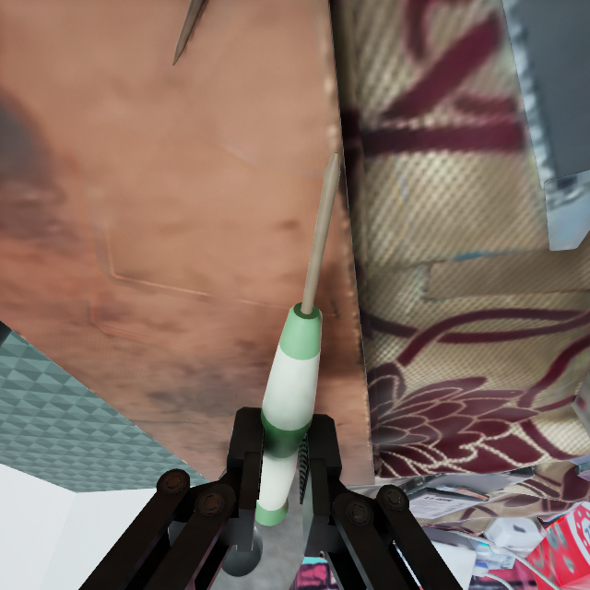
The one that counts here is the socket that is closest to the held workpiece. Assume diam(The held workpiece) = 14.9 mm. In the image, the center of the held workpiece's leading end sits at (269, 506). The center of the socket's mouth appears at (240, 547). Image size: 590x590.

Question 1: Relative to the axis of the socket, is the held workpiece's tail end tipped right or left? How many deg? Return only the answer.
Right, 1°

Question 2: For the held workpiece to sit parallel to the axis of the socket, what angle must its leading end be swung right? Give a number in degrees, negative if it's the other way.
1

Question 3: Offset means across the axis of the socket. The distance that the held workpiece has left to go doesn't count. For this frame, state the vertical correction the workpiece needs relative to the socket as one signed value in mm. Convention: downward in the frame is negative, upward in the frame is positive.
-10.9 mm

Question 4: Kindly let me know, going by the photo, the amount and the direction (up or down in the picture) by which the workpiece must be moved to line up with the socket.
Down, 10.9 mm

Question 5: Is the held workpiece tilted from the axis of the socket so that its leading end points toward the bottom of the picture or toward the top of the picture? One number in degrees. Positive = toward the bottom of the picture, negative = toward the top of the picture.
9

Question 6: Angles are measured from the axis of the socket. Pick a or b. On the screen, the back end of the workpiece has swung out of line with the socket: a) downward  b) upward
b

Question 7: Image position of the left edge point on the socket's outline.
(216, 547)

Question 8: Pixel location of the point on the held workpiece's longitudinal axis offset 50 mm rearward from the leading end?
(281, 440)

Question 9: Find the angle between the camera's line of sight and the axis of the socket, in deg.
7°

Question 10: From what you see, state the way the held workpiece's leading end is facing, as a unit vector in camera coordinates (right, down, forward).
[-0.12, 0.77, 0.62]

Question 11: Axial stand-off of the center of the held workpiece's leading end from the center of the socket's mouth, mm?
Can't tell exactly from nearly end-on: probably 10 to 29 mm. A look from the side would settle it.

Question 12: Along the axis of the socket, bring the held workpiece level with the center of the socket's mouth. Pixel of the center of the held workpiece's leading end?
(266, 517)

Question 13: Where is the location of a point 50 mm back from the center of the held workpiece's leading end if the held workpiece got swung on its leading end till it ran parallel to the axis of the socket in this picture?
(276, 466)
